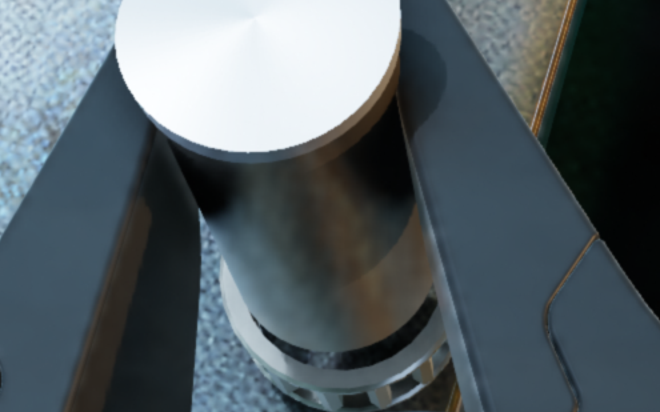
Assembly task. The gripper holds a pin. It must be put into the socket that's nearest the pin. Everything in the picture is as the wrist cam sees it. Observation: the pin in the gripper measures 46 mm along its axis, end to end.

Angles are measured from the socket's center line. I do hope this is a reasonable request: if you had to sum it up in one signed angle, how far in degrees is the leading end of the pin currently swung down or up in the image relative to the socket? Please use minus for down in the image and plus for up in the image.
-8.7°
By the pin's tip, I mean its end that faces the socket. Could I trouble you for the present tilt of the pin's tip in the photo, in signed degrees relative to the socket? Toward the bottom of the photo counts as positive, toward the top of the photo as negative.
+8.7°
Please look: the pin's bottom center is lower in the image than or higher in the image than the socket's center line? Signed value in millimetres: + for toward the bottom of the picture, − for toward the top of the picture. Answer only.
0
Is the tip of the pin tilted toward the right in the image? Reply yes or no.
yes
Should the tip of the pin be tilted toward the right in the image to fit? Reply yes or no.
no
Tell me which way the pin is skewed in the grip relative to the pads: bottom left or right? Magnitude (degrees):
0.2° left
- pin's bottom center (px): (336, 257)
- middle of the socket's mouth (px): (341, 268)
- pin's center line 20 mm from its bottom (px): (306, 168)
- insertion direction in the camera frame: [0.14, 0.33, 0.93]
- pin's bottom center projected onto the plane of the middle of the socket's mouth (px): (341, 271)
